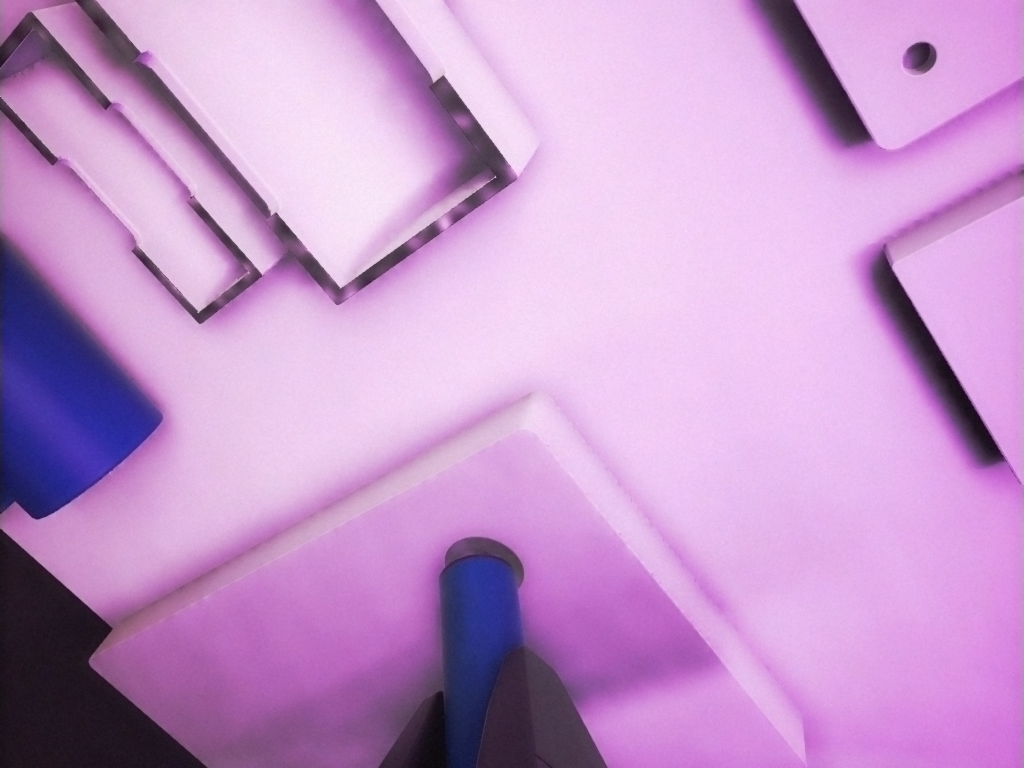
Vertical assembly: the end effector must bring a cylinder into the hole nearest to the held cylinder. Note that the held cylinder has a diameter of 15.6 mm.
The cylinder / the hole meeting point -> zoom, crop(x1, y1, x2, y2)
crop(360, 420, 670, 730)
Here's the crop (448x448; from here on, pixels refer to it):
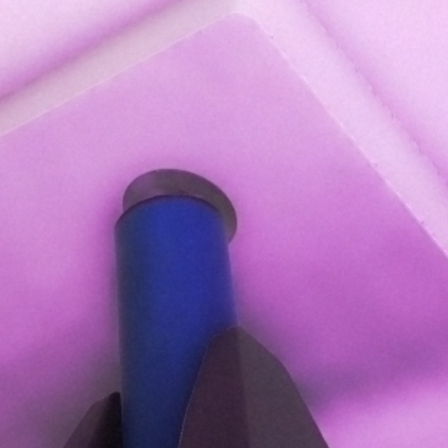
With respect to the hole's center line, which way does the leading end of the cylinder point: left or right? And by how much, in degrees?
19 deg left
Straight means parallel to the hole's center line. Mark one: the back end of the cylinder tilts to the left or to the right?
right
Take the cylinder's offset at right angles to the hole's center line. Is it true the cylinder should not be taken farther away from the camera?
No
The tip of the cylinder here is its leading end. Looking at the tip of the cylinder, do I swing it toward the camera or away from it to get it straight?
Away
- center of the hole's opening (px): x=178, y=215
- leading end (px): x=169, y=228
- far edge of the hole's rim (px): x=165, y=254
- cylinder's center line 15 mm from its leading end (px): x=177, y=319
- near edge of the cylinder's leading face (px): x=182, y=191
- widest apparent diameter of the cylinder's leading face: 112 px
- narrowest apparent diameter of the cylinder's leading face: 72 px
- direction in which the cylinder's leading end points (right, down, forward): [-0.10, -0.61, 0.79]
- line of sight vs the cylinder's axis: 51 deg
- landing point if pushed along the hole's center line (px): x=179, y=200
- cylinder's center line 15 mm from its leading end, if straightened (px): x=141, y=309
